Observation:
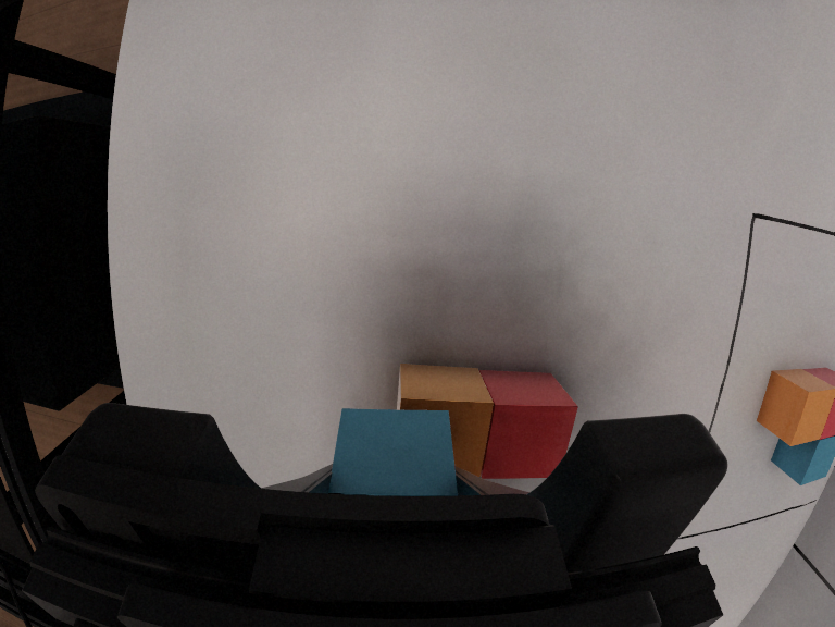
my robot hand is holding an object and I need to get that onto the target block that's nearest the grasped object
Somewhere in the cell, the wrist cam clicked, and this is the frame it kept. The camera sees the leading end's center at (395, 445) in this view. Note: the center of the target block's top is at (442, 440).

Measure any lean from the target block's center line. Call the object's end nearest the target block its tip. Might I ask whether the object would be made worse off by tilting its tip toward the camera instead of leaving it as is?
Yes
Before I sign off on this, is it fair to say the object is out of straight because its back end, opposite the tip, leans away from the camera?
Yes
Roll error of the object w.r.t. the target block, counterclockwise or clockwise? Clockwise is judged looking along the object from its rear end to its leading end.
counterclockwise
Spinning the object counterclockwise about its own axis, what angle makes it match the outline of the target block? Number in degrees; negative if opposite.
-4
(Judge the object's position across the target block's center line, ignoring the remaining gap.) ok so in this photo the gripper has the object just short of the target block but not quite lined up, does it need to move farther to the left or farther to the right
farther to the right
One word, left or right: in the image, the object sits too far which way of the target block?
left
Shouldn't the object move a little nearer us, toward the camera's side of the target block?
No
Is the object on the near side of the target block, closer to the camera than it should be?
Yes
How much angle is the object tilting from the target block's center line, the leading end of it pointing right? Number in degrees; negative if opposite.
+2
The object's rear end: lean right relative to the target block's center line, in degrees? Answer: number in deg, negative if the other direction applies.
-2
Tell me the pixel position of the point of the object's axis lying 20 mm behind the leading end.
(394, 484)
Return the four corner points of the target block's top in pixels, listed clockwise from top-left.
(400, 397), (494, 402), (480, 477), (394, 475)
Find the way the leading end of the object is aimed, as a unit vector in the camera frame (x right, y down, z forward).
[-0.02, -0.49, 0.87]
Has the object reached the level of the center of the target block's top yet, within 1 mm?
no
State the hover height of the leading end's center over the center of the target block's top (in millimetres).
15 mm
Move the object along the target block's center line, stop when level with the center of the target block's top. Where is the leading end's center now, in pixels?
(395, 426)
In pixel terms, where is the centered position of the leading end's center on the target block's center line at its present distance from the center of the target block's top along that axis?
(446, 460)
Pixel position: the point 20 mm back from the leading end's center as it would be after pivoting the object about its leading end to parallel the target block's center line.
(395, 475)
